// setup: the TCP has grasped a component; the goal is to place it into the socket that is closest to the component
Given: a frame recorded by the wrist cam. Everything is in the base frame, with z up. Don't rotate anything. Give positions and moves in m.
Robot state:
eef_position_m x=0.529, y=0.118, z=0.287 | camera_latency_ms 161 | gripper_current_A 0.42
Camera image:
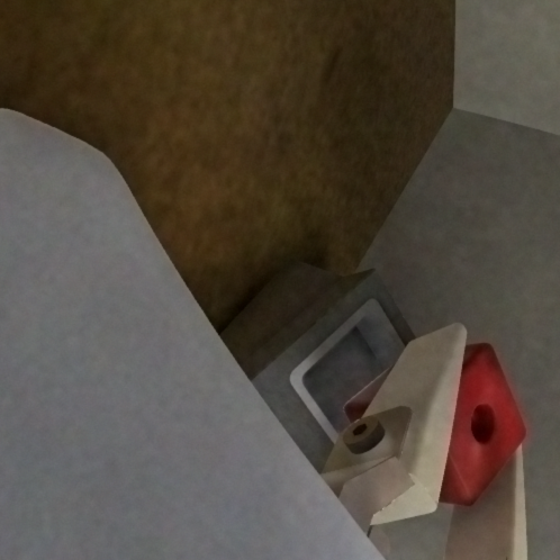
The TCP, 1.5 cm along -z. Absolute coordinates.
x=0.529, y=0.118, z=0.272
